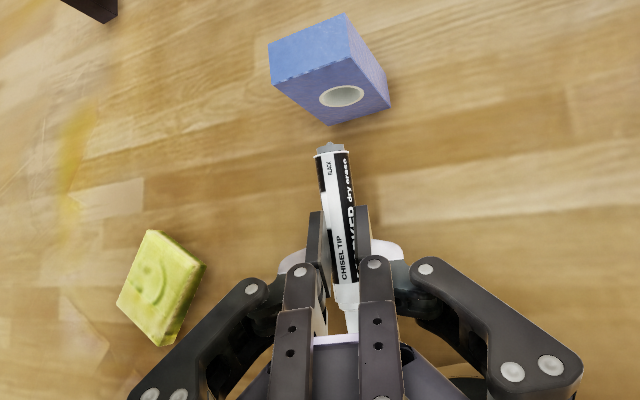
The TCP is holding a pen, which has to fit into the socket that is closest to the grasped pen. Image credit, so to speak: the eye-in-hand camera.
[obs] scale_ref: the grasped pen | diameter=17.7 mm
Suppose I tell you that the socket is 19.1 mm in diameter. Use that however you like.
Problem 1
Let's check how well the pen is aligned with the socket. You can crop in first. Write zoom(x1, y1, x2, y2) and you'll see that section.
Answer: zoom(230, 50, 460, 280)
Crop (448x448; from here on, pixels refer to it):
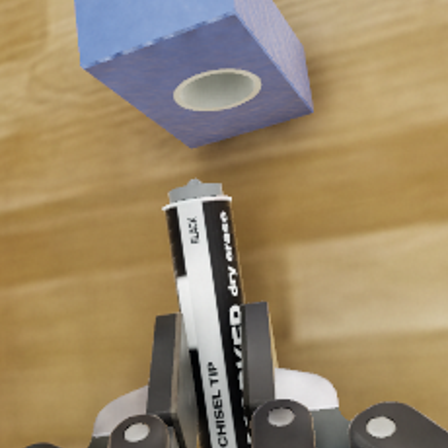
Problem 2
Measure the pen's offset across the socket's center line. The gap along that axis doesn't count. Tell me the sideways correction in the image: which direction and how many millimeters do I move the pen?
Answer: Right, 8.9 mm
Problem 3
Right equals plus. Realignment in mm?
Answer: 8.9 mm
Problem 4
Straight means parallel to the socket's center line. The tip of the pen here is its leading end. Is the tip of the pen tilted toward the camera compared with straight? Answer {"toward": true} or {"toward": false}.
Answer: {"toward": true}
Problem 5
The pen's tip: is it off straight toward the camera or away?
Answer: Toward, by 10°.
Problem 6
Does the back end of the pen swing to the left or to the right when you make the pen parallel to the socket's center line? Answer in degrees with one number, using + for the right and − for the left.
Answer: -1
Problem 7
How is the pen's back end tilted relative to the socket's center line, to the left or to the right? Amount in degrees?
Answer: 1° right
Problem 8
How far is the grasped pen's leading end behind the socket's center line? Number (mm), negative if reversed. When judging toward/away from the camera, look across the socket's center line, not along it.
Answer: 3.6
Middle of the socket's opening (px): [217, 91]
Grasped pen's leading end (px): [193, 179]
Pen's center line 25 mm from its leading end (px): [207, 275]
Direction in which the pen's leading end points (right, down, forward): [-0.14, -0.99, 0.03]
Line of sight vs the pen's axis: 80°
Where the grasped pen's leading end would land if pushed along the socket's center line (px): [183, 102]
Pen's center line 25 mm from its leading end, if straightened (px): [205, 273]
